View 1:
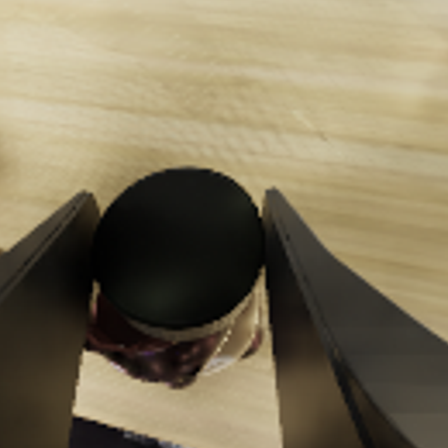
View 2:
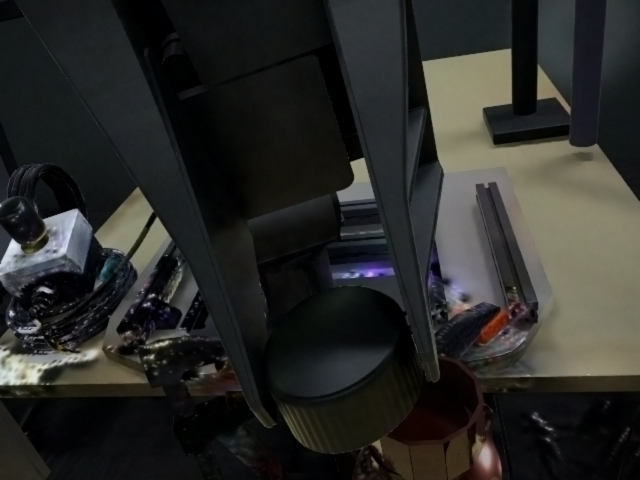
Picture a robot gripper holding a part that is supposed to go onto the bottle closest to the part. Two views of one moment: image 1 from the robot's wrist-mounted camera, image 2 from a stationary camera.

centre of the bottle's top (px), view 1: (123, 289)
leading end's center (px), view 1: (180, 262)
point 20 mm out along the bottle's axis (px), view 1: (99, 277)
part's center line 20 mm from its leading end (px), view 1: (174, 240)
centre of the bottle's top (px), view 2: (421, 394)
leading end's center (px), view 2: (355, 390)
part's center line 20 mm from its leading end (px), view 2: (332, 338)
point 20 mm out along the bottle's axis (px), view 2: (414, 342)
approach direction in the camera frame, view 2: [0.19, 0.84, 0.51]
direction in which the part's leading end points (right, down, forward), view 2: [0.31, 0.79, 0.54]
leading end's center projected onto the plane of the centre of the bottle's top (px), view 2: (361, 420)
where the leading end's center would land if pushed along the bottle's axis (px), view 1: (189, 269)
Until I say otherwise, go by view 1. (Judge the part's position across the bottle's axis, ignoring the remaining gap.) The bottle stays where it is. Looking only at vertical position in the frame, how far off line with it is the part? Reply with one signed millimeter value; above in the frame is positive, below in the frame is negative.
+4.5 mm
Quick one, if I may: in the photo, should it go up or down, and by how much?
Down, 4.5 mm
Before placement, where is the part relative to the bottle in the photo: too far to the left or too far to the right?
It's too far to the right.
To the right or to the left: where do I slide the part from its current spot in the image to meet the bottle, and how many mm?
To the left, 17.9 mm
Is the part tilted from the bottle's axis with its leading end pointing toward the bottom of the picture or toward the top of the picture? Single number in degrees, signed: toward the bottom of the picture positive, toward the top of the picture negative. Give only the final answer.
3
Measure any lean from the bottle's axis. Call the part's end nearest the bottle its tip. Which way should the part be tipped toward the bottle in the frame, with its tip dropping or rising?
rising
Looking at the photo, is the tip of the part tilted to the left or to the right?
To the left.
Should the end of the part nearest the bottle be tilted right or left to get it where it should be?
right
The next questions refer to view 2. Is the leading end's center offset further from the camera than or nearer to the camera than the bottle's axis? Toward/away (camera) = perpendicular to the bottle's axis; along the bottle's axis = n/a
nearer
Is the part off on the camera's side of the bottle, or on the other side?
the camera's side
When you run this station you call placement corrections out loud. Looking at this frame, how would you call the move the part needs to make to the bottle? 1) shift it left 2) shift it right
2
